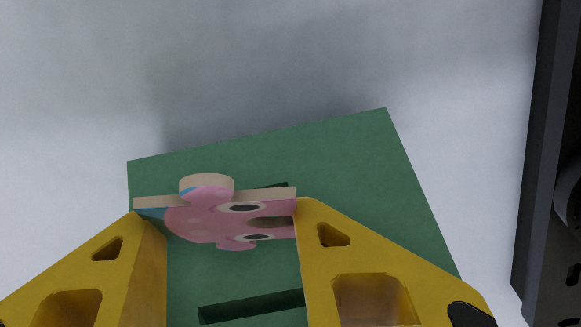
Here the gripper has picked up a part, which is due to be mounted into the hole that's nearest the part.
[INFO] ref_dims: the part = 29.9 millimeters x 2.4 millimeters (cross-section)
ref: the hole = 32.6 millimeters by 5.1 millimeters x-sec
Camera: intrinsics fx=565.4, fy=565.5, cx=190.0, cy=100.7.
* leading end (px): [238, 246]
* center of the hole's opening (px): [257, 305]
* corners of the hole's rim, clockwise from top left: [197, 307], [315, 285], [319, 303], [199, 326]
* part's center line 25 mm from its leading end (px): [223, 219]
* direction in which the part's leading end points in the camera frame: [0.19, 0.44, 0.88]
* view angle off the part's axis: 14 degrees
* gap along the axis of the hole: 25 mm
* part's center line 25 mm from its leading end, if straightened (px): [223, 196]
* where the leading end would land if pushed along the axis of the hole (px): [249, 283]
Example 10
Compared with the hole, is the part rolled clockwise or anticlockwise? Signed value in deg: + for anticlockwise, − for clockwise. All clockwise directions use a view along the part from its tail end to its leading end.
-9
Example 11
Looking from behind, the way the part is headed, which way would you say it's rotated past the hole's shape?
Clockwise.
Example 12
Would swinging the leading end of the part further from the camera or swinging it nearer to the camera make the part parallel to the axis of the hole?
nearer
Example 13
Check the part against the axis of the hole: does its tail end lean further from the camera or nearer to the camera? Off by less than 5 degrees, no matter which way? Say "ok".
nearer
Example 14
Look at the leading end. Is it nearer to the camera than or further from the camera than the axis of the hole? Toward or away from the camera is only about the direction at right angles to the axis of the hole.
further
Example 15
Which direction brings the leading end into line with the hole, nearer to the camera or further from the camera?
nearer
